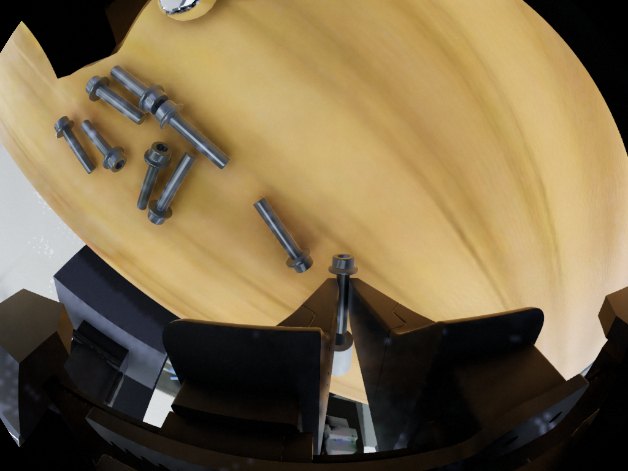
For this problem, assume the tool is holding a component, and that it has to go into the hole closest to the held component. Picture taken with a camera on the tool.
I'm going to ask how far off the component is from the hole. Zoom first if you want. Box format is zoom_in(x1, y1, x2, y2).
zoom_in(290, 270, 390, 370)
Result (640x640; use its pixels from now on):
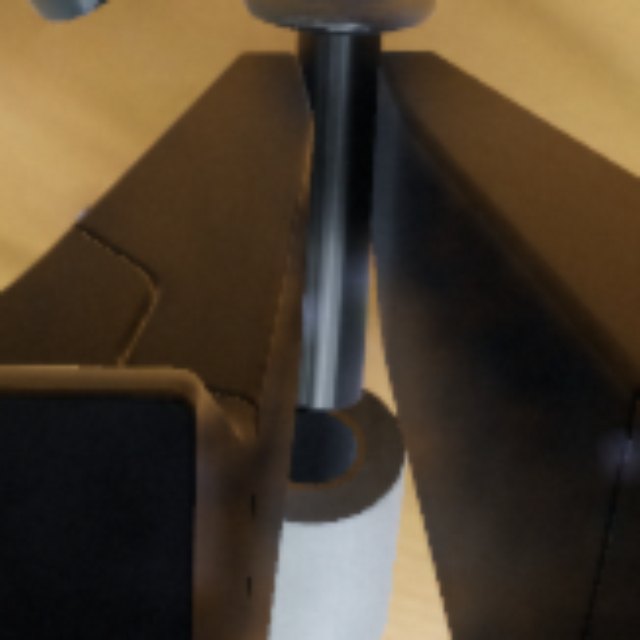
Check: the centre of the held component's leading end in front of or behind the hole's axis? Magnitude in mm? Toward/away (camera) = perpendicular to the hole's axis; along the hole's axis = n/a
behind, 1 mm
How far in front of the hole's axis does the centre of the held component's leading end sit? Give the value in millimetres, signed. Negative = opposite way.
-1
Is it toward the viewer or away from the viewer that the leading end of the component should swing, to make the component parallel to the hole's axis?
away
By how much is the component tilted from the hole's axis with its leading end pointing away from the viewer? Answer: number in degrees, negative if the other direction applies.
-21
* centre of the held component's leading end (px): (323, 393)
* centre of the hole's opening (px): (311, 447)
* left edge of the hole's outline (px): (264, 445)
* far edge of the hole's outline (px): (312, 410)
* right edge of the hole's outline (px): (357, 448)
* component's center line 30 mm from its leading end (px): (340, 6)
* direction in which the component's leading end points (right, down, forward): [0.00, 0.99, 0.17]
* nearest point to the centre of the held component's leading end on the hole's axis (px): (312, 409)
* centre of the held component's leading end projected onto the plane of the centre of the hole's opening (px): (321, 431)
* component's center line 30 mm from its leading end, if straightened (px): (333, 91)
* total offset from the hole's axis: 2 mm
